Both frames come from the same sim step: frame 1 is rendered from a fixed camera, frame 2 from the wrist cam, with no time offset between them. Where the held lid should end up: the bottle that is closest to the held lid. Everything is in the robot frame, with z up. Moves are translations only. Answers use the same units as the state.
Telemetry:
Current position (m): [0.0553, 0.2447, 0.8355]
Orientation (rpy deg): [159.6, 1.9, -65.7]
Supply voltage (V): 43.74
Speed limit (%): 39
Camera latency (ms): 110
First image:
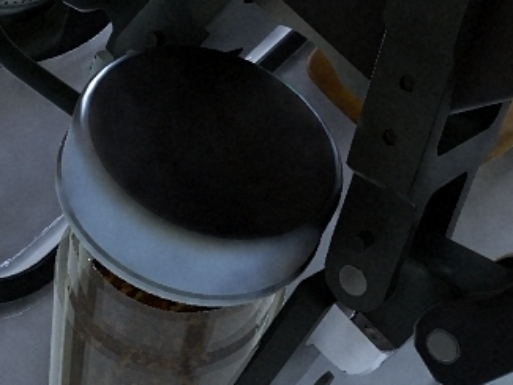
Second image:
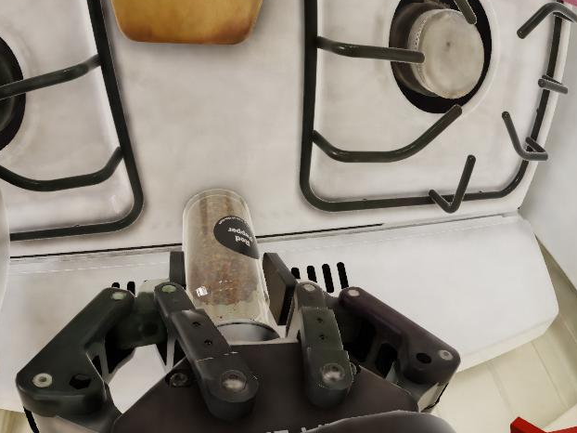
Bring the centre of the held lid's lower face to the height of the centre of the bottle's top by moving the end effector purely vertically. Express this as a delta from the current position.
[0.0000, 0.0000, -0.0095]

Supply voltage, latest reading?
43.74 V
